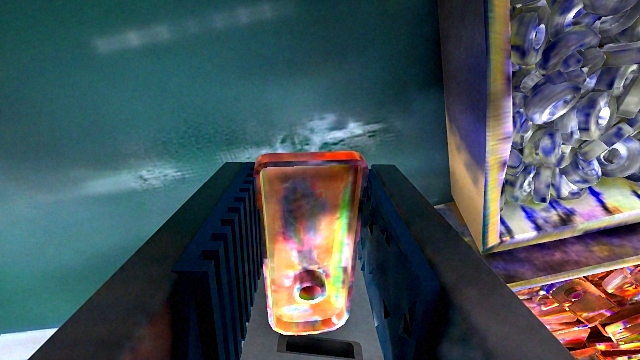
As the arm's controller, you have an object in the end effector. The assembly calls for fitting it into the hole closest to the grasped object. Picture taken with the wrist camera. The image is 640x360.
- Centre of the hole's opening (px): (320, 346)
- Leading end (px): (308, 326)
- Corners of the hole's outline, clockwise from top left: (287, 335), (353, 343), (354, 358), (285, 350)
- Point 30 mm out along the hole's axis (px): (340, 294)
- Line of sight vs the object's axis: 31°
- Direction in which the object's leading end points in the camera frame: [-0.03, 0.84, 0.54]
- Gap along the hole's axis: 17 mm
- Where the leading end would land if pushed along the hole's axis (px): (300, 353)
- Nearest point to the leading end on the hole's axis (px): (330, 320)
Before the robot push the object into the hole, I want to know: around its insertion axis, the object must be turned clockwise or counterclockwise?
Clockwise
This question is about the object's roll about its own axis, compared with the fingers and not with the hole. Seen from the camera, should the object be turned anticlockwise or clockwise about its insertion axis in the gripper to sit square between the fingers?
Clockwise
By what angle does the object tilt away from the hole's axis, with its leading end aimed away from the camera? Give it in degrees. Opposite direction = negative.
3
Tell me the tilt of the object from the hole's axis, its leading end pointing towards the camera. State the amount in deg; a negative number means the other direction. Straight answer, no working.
-3
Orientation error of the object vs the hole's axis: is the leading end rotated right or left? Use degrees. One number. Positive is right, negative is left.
9
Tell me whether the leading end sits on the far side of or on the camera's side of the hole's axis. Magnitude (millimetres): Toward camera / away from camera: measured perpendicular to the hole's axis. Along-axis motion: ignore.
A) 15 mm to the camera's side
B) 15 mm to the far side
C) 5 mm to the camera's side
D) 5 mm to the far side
C
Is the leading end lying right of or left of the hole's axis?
Left
